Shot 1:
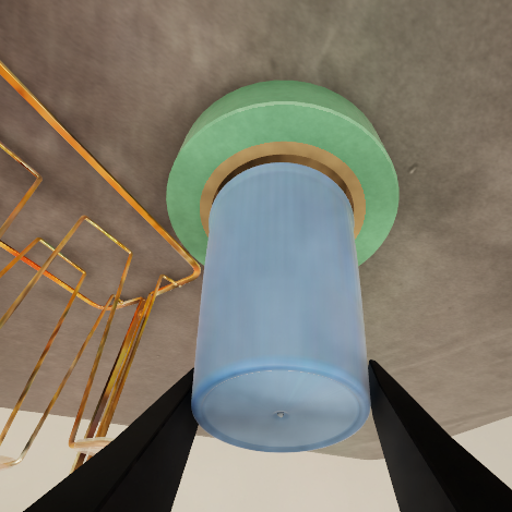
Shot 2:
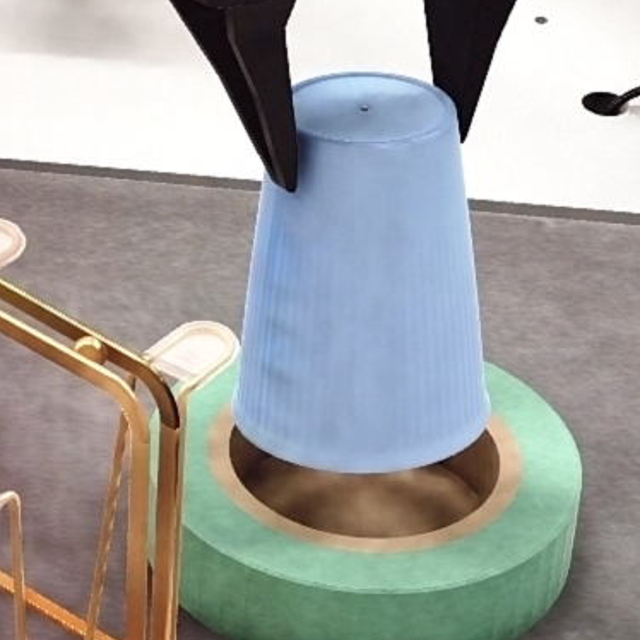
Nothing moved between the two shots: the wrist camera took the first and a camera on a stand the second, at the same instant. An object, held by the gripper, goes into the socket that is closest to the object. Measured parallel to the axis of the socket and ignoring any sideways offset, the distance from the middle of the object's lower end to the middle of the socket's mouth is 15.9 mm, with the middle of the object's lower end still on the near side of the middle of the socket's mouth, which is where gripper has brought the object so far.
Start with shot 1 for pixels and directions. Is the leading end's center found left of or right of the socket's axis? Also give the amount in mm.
Left, 1 mm
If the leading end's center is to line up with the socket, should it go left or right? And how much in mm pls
Right, 1 mm
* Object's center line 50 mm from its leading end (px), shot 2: (362, 270)
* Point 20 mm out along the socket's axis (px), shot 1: (283, 240)
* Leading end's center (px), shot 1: (281, 231)
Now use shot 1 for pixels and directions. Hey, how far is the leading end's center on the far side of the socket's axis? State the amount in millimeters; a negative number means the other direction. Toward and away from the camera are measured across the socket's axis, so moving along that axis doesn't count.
-4
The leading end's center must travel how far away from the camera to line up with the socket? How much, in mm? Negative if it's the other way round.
4
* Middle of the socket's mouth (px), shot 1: (282, 219)
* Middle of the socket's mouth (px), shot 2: (364, 453)
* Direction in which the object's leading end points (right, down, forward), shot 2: [-0.02, 0.87, 0.50]
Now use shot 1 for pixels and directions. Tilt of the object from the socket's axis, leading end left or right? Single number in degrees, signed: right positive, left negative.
1
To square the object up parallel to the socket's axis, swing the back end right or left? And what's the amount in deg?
Right, 1 degree
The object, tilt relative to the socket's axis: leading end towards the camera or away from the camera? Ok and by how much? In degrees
Away, 8 degrees
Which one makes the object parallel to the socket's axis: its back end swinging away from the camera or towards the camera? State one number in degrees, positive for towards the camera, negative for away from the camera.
-8
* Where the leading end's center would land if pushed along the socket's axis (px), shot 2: (356, 447)
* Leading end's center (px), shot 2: (360, 408)
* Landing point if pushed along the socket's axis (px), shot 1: (281, 214)
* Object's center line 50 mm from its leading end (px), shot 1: (281, 290)
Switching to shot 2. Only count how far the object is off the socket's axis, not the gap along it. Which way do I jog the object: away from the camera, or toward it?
toward
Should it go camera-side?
Yes.
